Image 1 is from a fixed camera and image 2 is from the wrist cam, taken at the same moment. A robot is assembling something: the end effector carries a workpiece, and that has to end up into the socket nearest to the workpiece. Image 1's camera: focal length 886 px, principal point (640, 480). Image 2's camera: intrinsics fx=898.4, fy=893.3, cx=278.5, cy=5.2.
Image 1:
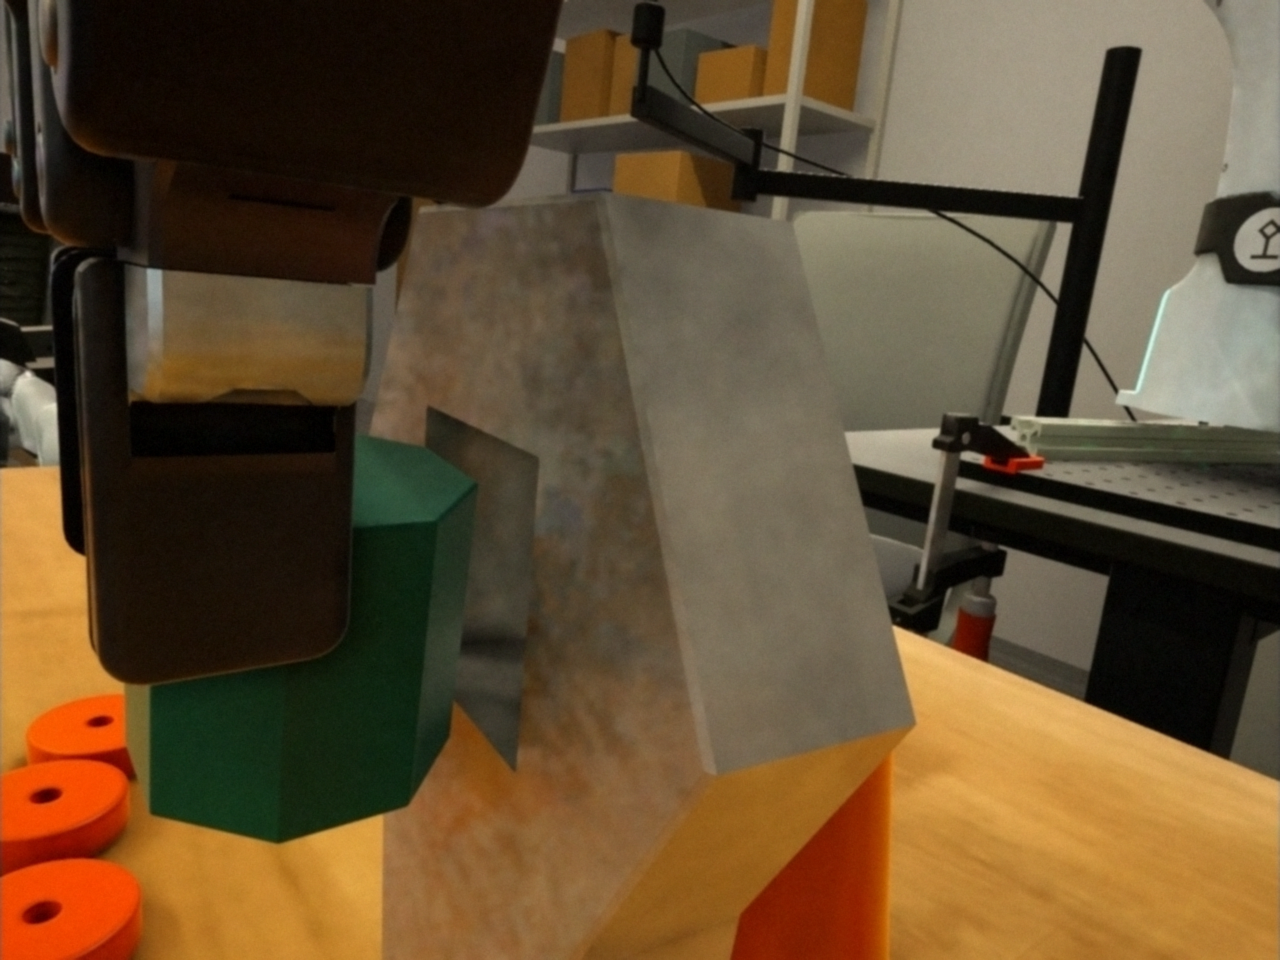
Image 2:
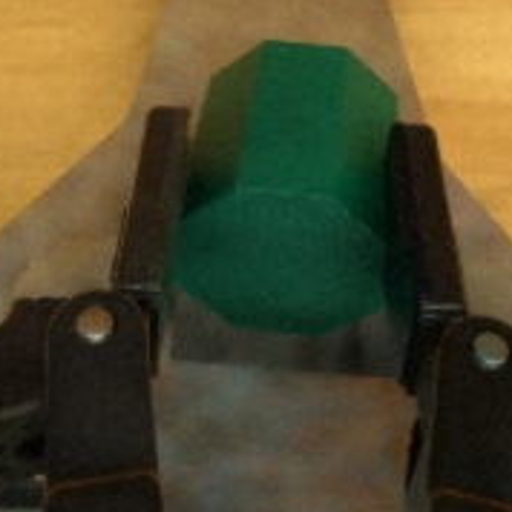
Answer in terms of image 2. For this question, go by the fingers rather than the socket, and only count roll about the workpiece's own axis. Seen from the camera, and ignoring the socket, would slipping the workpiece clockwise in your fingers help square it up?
No
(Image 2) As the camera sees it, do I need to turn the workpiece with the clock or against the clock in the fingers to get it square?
against
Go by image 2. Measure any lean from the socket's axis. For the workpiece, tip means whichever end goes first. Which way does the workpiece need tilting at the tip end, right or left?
Left
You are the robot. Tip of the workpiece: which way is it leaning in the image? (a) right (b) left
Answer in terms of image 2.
a
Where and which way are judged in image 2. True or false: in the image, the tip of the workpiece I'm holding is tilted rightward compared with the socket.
True
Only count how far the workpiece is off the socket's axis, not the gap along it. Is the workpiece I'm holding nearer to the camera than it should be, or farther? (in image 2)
It's farther than it should be.
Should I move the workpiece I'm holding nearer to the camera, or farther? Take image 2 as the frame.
I should move it nearer.
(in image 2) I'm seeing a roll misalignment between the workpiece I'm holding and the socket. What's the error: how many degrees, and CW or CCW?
6° CW
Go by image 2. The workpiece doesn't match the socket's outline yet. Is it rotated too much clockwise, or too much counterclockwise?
It's rotated too much clockwise.
